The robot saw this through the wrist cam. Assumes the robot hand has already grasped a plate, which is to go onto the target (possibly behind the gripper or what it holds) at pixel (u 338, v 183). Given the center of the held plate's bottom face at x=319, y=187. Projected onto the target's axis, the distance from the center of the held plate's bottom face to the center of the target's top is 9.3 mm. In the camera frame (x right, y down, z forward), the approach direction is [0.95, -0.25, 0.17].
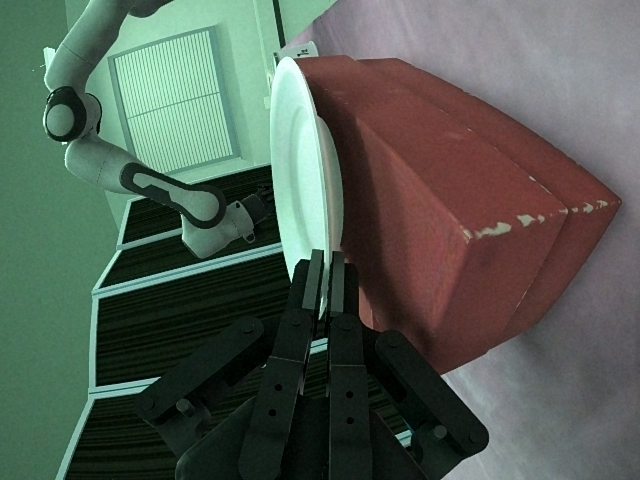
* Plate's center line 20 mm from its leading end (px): x=291, y=190
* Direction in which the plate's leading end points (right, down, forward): [0.96, -0.14, 0.23]
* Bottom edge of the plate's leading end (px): x=327, y=258
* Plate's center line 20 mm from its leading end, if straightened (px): x=291, y=193
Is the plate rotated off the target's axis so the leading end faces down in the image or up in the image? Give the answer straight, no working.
Down
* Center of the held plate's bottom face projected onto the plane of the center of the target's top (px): x=332, y=184
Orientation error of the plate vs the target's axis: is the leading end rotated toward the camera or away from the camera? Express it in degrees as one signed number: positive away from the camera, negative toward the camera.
3
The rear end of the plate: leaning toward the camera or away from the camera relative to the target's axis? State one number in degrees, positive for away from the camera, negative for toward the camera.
-3
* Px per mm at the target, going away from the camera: 0.4
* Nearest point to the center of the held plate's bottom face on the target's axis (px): x=324, y=186
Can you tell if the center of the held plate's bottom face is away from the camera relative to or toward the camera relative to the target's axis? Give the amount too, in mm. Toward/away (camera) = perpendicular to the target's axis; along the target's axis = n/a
Unclear from this view: probably between 13.0 mm away and 24.0 mm away. I'd look again from closer, or from another side.
